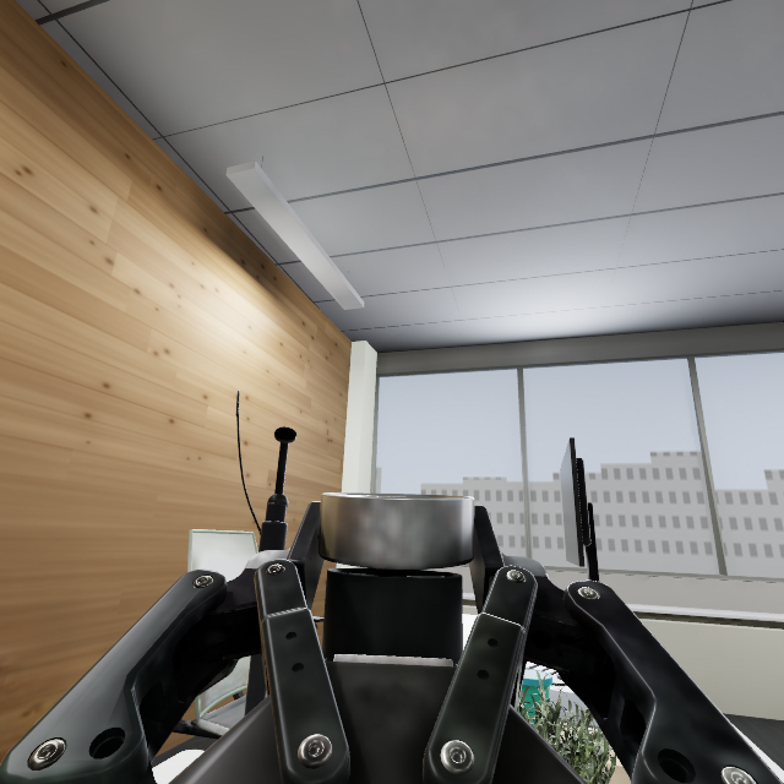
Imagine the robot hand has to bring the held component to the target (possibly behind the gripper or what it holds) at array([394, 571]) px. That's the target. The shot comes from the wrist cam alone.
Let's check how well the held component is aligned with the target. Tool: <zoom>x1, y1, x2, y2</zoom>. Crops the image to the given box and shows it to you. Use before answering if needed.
<zoom>310, 430, 590, 710</zoom>
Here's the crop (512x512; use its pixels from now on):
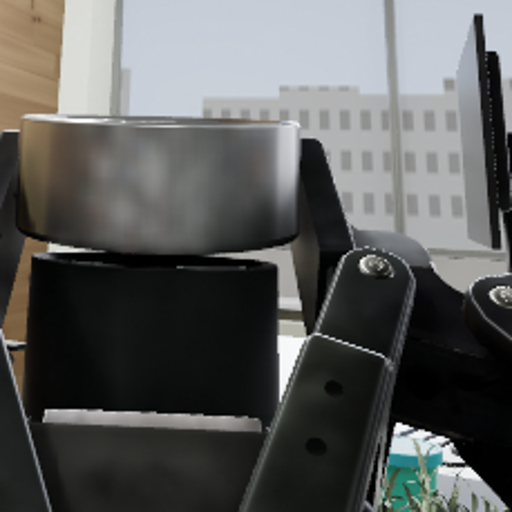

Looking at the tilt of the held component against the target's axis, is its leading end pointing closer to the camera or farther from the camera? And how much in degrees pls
Farther, 6 deg

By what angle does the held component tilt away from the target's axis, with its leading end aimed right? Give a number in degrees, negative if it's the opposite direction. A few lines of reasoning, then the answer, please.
Leading end at (157, 231)
20 mm back along its center line: (159, 128)
If it were straight, that would be at (160, 128)
The difference has a component of 1.1 px left
At about 4.89 px/mm, that's 1.1 / 4.89 = 0.2 mm
Its rear end leans asin(0.2 / 20) = 1° that way, so its leading end points right
Answer: 1

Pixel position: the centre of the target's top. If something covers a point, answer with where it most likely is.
(154, 258)

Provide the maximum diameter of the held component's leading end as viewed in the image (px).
285 px

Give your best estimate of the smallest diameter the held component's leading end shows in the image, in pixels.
43 px

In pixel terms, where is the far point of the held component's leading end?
(157, 213)

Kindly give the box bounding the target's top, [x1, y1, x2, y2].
[32, 250, 279, 268]

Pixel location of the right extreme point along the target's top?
(278, 263)

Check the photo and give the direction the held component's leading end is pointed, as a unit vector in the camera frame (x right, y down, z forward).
[-0.03, 0.98, -0.19]

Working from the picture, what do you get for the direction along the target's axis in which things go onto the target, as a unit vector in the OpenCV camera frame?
[-0.04, 0.95, -0.30]

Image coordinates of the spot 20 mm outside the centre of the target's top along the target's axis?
(158, 154)

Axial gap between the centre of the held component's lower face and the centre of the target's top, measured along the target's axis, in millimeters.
5.2 mm

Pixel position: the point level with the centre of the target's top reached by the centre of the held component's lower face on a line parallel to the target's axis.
(156, 259)
